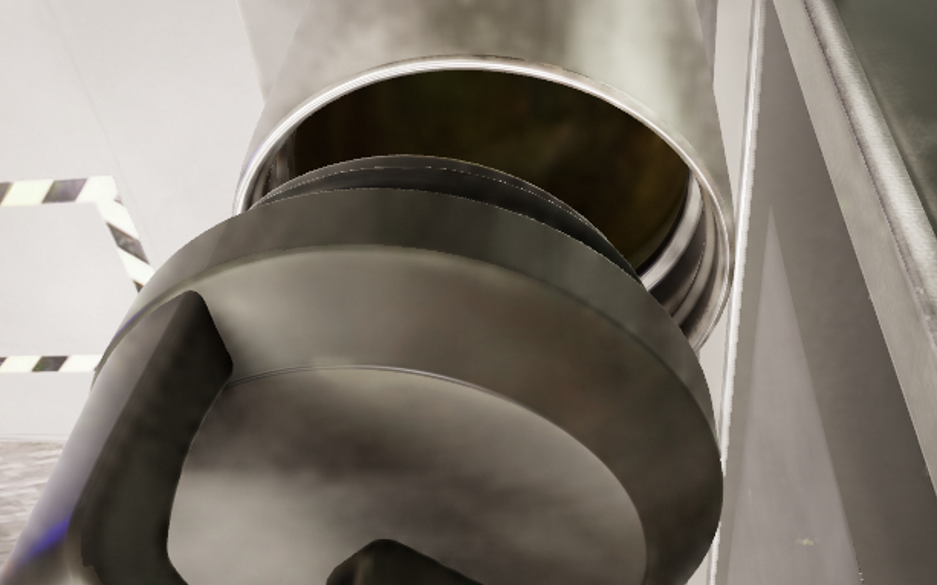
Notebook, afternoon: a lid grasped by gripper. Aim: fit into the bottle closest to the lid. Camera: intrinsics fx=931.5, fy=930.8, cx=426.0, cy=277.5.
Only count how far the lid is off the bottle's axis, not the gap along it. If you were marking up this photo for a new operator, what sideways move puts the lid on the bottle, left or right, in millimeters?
Right, 5.9 mm
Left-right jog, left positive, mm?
-5.9 mm
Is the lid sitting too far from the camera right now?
Yes
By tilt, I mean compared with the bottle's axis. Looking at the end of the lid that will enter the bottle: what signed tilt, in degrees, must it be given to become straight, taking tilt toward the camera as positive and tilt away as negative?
6°
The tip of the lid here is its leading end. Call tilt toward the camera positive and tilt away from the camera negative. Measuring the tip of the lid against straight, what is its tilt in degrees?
-6°
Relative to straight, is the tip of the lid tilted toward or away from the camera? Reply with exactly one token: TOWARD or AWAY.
AWAY
